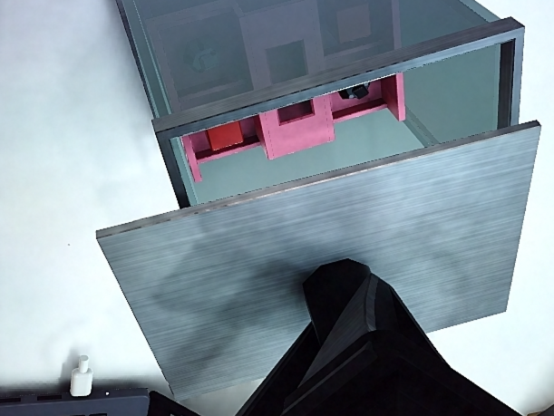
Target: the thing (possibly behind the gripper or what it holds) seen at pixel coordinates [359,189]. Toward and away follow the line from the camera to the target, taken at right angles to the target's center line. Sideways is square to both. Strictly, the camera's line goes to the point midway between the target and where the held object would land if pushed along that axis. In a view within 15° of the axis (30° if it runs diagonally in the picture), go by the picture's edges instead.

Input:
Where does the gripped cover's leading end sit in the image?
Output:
(325, 253)
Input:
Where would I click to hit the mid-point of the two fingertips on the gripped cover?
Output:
(347, 301)
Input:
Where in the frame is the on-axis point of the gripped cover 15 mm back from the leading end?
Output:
(339, 291)
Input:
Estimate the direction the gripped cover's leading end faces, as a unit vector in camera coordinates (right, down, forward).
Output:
[-0.23, -0.70, 0.68]
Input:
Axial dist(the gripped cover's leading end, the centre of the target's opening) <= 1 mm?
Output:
no
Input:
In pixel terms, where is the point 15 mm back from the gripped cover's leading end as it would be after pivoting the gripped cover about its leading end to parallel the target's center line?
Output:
(342, 285)
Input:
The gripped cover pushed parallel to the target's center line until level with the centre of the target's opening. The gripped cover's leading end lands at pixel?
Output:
(303, 211)
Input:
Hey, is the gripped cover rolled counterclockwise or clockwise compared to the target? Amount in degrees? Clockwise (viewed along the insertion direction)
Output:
0 degrees
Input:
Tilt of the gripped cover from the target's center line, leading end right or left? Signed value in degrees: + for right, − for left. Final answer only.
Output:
7
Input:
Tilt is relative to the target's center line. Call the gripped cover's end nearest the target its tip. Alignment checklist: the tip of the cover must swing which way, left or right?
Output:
left
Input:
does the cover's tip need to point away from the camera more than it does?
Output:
yes
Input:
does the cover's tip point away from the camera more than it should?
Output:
no
